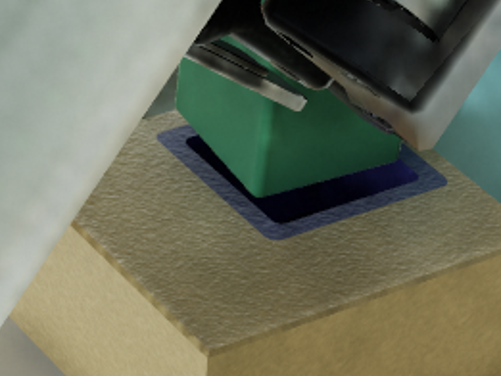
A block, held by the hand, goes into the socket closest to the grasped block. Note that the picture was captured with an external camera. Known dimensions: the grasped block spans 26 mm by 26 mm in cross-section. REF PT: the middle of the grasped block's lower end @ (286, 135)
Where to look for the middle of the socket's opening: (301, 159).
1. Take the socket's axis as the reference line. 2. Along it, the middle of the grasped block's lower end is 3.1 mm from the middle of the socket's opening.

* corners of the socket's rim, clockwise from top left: (181, 139), (323, 97), (422, 178), (277, 225)
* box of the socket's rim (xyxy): [181, 97, 422, 225]
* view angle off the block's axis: 55 degrees
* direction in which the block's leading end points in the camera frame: [-0.16, 0.83, 0.54]
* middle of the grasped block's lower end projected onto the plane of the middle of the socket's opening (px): (284, 152)
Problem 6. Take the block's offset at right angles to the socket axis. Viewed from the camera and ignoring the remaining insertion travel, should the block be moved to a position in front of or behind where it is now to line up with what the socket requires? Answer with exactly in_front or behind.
in_front
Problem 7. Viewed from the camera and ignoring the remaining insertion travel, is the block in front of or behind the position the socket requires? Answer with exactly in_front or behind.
behind
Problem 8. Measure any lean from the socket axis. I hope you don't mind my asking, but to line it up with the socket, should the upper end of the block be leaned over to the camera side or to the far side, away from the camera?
Far side
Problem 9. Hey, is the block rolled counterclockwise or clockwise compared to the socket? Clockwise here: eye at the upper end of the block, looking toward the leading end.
clockwise
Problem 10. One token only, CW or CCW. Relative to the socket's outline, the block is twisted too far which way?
CW
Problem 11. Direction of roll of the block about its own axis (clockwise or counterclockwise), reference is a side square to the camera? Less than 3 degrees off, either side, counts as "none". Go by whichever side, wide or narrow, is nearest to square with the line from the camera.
counterclockwise
